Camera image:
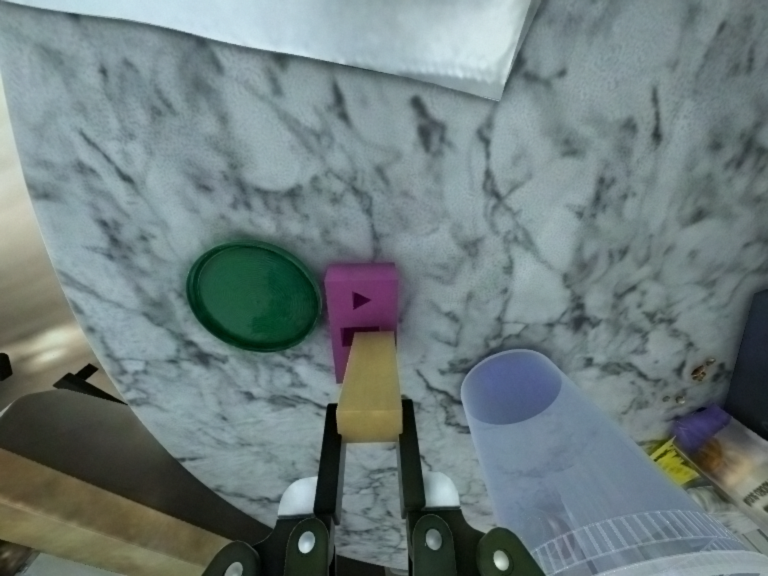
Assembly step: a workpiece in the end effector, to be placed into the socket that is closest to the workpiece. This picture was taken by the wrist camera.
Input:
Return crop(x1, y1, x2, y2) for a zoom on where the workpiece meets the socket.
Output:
crop(260, 310, 470, 520)
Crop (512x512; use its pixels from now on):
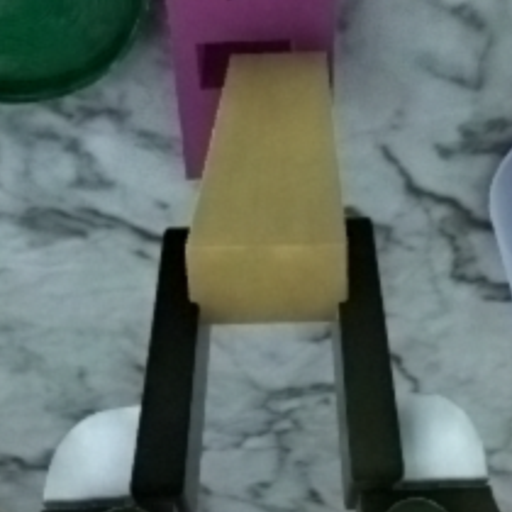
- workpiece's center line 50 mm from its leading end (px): [273, 191]
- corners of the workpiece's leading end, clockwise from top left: [230, 53], [326, 50], [327, 101], [233, 104]
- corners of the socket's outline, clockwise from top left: [195, 43], [294, 39], [294, 85], [199, 89]
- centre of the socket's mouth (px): [246, 65]
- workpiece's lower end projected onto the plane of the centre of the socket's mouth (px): [278, 64]
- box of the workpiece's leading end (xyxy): [230, 50, 327, 104]

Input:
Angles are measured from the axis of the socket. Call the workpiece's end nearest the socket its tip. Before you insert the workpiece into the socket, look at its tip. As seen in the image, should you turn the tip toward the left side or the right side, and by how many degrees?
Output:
The left side, 3 degrees
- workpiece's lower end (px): [279, 77]

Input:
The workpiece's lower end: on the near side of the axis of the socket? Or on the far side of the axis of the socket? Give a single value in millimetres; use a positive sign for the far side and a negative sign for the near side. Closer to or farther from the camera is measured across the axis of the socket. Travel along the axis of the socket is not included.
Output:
0.3
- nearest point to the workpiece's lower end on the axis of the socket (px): [245, 77]

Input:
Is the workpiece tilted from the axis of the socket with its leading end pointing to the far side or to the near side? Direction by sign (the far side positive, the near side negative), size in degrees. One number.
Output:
14

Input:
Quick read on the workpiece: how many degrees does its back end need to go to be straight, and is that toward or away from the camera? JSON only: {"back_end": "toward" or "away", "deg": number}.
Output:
{"back_end": "away", "deg": 14}
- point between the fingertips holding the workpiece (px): [271, 248]
